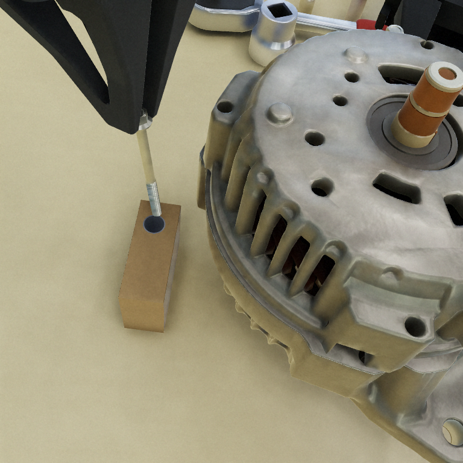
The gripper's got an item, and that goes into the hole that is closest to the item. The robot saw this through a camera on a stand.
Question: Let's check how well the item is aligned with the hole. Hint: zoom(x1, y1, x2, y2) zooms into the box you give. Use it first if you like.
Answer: zoom(80, 170, 180, 270)
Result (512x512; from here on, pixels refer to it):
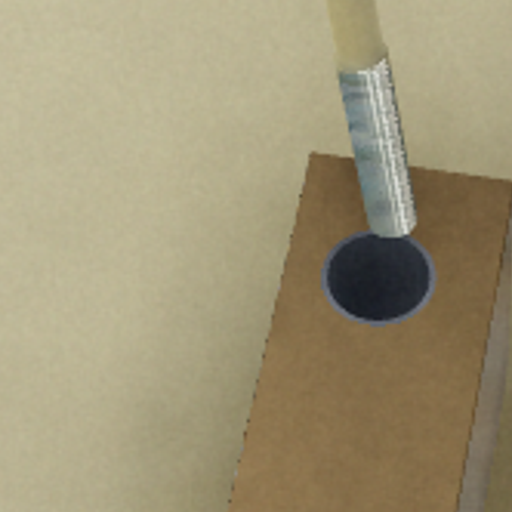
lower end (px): (393, 222)
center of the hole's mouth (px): (378, 276)
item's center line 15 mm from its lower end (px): (373, 121)
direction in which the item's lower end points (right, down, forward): [0.00, 0.59, 0.81]
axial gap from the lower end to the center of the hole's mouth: 1 mm
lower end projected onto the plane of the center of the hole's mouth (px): (393, 230)
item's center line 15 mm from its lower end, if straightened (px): (391, 133)
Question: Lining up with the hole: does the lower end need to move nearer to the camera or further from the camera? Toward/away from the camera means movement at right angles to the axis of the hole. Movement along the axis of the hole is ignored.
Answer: nearer
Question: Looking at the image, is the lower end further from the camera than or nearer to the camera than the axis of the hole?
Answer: further
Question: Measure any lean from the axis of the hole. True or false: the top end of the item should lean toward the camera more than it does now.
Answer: True
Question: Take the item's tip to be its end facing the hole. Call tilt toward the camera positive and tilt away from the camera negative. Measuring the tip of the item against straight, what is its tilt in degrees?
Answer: +6°
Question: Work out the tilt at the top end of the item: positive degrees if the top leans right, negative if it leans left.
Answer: -6°
